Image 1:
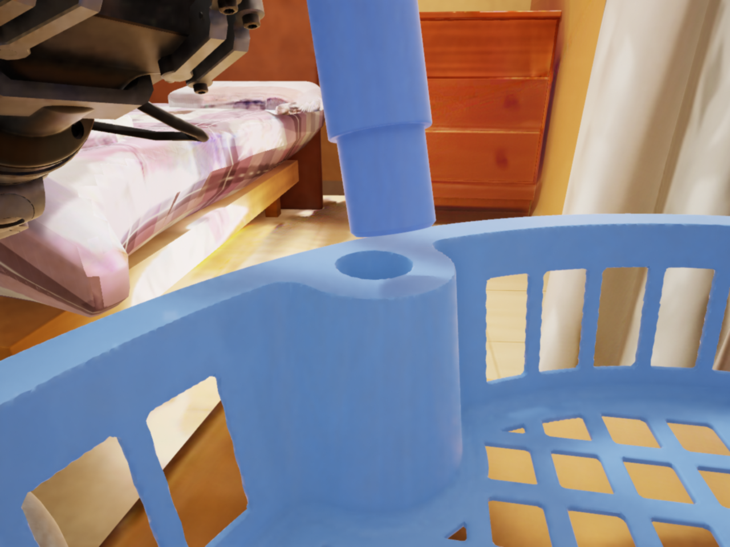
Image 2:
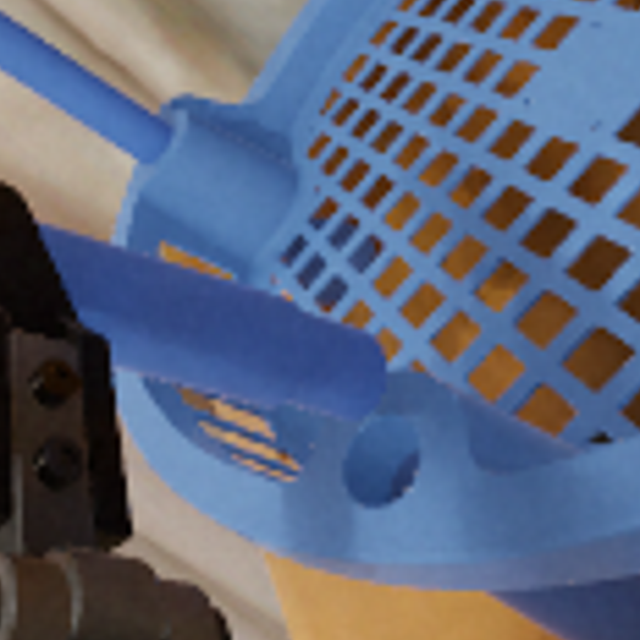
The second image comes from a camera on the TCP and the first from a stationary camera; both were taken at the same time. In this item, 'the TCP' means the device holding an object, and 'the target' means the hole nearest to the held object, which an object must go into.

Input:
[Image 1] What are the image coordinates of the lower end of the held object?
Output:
[393, 231]

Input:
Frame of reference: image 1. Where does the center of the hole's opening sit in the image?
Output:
[374, 263]

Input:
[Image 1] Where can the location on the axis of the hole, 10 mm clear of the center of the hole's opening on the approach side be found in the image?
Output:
[374, 224]

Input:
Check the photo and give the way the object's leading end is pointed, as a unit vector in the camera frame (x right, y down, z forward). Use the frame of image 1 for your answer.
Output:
[0.15, 0.98, 0.16]

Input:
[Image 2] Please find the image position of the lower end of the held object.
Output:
[356, 374]

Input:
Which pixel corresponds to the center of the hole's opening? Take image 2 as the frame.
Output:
[380, 460]

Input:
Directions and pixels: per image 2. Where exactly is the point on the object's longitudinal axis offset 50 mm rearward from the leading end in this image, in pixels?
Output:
[136, 312]

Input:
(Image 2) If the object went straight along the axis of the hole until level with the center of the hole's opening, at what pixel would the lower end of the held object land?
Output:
[402, 404]

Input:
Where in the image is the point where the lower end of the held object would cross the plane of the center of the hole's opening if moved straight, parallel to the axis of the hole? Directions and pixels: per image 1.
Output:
[392, 282]

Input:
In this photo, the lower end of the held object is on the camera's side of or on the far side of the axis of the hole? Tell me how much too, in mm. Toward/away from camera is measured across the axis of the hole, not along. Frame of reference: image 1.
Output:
camera's side, 11 mm

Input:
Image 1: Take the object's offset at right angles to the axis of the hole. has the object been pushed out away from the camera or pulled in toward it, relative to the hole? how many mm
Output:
pulled in toward the camera, 11 mm

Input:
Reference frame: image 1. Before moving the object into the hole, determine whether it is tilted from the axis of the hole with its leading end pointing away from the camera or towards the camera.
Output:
towards

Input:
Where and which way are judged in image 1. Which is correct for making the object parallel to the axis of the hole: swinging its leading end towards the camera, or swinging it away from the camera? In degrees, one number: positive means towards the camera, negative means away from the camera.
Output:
-13.3

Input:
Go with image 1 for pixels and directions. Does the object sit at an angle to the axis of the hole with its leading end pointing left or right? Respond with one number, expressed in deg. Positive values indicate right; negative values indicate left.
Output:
9.1

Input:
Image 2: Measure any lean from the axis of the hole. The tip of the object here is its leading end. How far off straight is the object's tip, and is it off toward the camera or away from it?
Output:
7.2°, away from the camera
